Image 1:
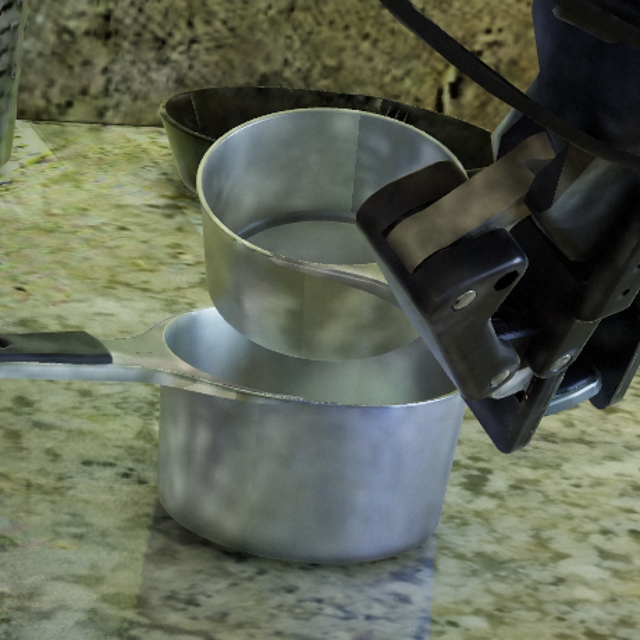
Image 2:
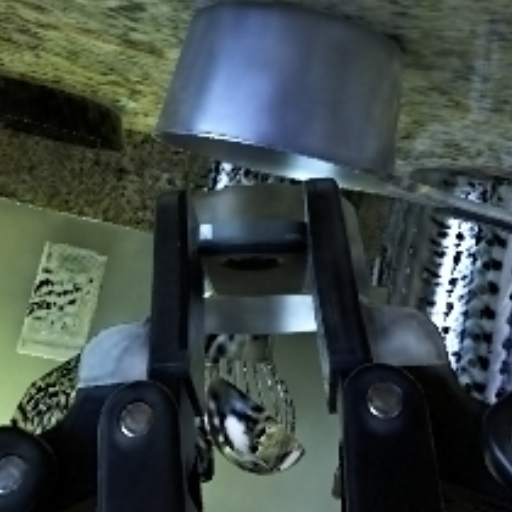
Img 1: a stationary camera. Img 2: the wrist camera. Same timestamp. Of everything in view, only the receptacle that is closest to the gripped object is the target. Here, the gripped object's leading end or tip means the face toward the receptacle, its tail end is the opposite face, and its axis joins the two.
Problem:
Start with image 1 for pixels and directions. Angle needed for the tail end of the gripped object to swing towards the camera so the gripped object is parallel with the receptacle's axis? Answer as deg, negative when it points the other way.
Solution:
-22

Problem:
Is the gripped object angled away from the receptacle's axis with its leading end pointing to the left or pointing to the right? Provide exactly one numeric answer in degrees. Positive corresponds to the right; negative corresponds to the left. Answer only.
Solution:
3
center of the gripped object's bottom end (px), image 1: [327, 288]
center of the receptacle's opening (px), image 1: [318, 350]
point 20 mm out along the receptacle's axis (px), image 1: [328, 280]
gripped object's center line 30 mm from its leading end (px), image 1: [333, 198]
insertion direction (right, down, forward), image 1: [-0.14, 0.96, 0.23]
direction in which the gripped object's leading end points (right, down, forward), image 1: [-0.09, 0.81, 0.58]
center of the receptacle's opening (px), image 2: [269, 163]
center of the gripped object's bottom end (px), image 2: [260, 214]
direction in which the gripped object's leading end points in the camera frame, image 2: [-0.02, -0.88, 0.48]
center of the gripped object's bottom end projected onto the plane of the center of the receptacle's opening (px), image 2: [271, 163]
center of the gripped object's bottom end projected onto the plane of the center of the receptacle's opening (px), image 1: [318, 351]
